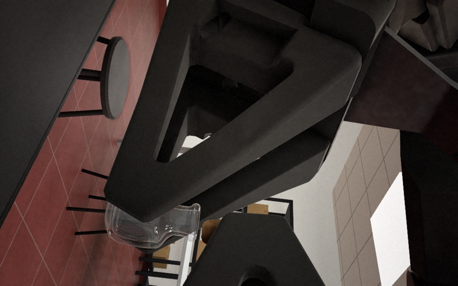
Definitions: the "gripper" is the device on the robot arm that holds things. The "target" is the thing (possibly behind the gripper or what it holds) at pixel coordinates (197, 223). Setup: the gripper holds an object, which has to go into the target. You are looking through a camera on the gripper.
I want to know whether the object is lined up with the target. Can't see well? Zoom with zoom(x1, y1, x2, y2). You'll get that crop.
zoom(140, 170, 240, 270)
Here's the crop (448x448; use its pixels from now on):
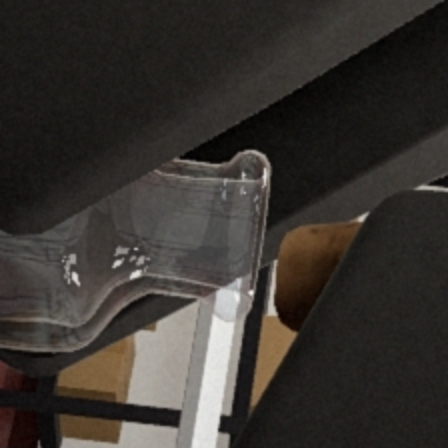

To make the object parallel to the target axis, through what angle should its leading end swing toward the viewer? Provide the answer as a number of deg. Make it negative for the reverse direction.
14.0

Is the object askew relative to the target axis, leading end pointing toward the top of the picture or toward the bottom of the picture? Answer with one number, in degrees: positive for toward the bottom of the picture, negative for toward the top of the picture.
0.2

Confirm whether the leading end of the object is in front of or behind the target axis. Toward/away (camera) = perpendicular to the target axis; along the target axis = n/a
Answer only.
In front
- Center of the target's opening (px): (257, 238)
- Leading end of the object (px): (280, 275)
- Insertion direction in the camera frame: [-0.99, -0.12, -0.01]
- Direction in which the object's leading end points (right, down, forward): [-0.97, -0.06, 0.22]
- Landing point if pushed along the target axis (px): (243, 271)
